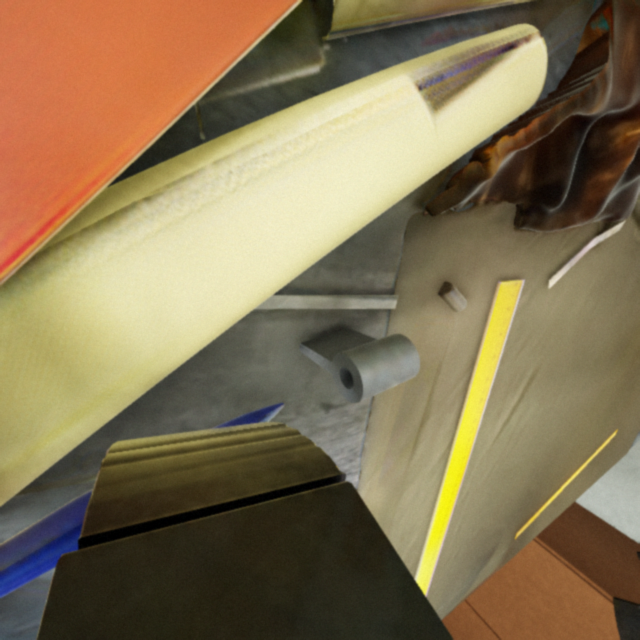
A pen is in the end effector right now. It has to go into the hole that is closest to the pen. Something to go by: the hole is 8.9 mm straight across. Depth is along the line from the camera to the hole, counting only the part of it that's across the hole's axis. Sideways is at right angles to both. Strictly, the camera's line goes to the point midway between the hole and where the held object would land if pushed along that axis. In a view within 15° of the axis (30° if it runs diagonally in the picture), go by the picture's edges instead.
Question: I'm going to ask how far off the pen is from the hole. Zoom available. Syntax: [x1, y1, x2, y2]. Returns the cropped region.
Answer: [230, 320, 410, 500]
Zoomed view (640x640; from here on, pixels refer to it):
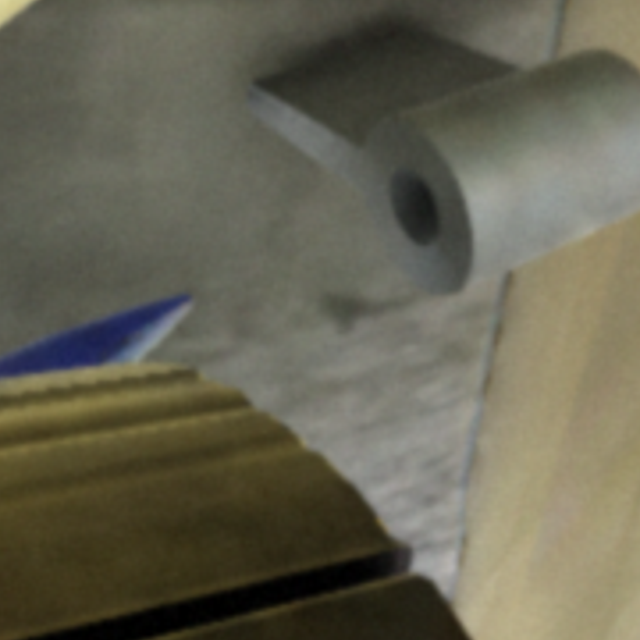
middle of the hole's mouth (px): [413, 207]
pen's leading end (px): [188, 300]
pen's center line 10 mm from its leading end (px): [119, 340]
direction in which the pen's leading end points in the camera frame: [0.52, -0.14, 0.84]
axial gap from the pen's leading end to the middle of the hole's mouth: 27 mm
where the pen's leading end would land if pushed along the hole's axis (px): [413, 209]

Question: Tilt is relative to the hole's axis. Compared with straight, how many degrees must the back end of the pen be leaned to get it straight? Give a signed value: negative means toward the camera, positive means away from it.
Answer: +27°

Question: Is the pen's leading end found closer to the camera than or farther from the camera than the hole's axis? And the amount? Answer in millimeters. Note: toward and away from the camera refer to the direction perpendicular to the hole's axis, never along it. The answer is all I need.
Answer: 0 mm

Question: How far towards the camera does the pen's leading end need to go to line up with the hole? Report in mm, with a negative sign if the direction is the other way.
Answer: 0
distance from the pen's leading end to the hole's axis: 0 mm
